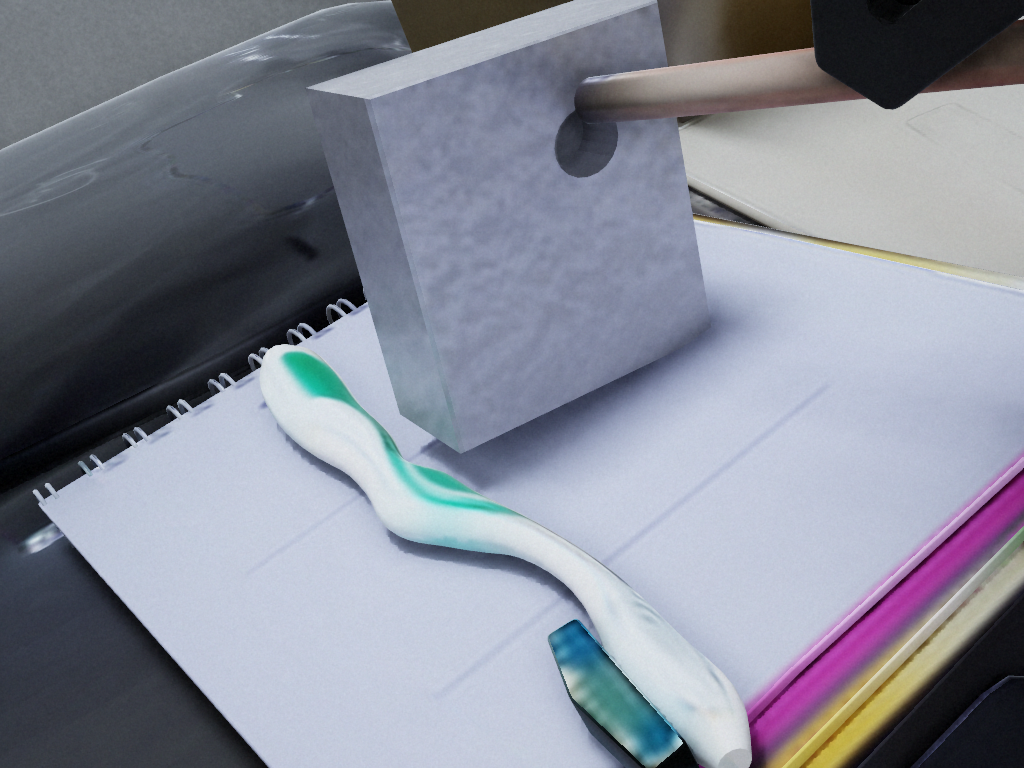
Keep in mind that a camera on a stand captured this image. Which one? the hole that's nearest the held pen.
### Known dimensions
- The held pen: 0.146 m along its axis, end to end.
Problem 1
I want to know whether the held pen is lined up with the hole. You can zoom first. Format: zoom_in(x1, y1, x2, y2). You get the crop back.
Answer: zoom_in(480, 0, 780, 300)
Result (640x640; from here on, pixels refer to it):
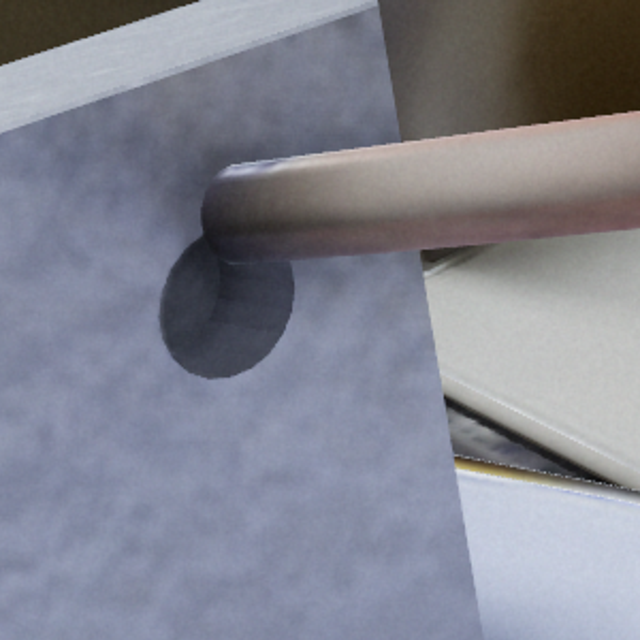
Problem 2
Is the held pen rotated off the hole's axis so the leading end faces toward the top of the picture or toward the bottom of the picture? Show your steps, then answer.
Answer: Leading end at (237, 215)
30 mm back along its center line: (503, 185)
If it were straight, that would be at (447, 242)
The difference has a component of 66.6 px toward the top of the picture
At about 12.9 px/mm, that's 66.6 / 12.9 = 5.2 mm
Its tail end leans asin(5.2 / 30) = 10° that way, so its leading end points toward the bottom of the picture
=> Down
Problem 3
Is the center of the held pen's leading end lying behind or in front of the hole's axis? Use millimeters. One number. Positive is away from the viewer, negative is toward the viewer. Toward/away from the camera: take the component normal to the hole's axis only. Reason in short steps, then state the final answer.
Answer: Leading end at (237, 215), hole at (227, 302)
Gap along the axis ≈ 3.1 mm
Pushed straight in, it lands at (217, 212)
Its miss has a component of 24.2 px toward the viewer
Scale that way ≈ 9.18 px/mm
Offset = 24.2 / 9.18 = 2.6 mm
=> -2.6
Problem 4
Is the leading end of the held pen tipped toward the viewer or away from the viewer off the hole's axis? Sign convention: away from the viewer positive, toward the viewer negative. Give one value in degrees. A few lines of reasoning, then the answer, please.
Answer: Leading end at (237, 215)
30 mm back along its center line: (503, 185)
If it were straight, that would be at (447, 242)
The difference has a component of 52.1 px away from the viewer
At about 9.78 px/mm, that's 52.1 / 9.78 = 5.3 mm
Its tail end leans asin(5.3 / 30) = 10° that way, so its leading end points toward the viewer
=> -10
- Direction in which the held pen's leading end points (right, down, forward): [-0.67, -0.09, 0.74]
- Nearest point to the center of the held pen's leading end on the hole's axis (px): (247, 305)
